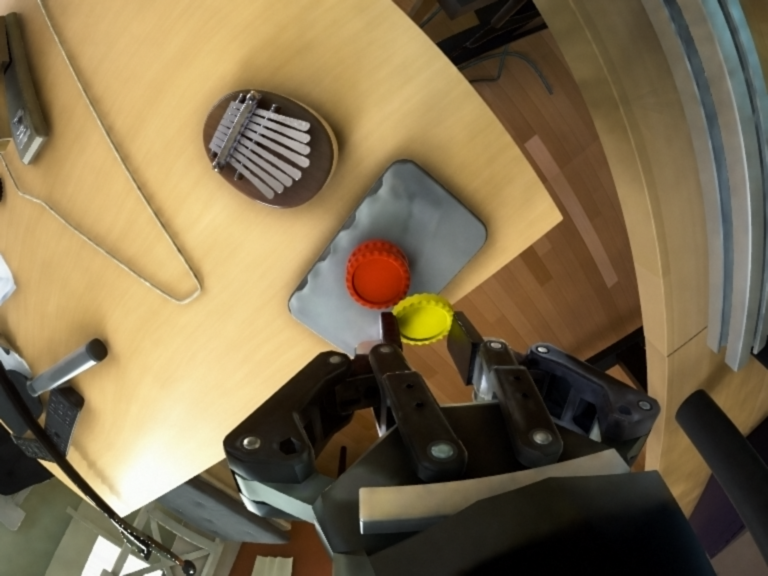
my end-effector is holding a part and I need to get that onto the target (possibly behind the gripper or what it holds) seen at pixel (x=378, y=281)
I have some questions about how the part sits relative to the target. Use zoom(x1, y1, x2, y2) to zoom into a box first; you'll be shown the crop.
zoom(310, 200, 530, 420)
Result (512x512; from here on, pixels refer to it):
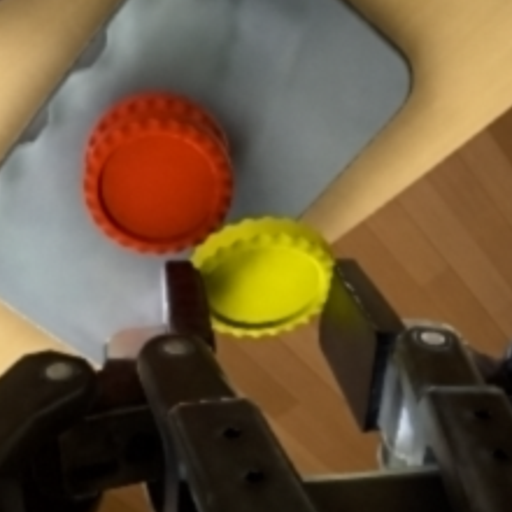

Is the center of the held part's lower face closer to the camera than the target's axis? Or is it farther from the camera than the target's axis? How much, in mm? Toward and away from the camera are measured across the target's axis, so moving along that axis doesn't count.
Farther, 17.6 mm

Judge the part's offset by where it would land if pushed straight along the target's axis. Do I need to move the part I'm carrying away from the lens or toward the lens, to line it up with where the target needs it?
I need to move it toward the lens.

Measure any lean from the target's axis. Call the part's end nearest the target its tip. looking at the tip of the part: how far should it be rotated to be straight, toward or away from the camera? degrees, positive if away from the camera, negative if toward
+16°

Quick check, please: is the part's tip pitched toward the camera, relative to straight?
Yes

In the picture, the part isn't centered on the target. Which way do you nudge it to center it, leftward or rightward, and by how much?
Leftward, 20.3 mm
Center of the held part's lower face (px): (259, 269)
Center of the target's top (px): (158, 190)
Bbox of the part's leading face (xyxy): [185, 215, 333, 317]
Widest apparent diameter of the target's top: 150 px
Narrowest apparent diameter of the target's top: 135 px
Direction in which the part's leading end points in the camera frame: [-0.06, -0.67, 0.74]
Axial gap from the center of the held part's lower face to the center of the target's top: 6.4 mm
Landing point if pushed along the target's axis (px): (257, 254)
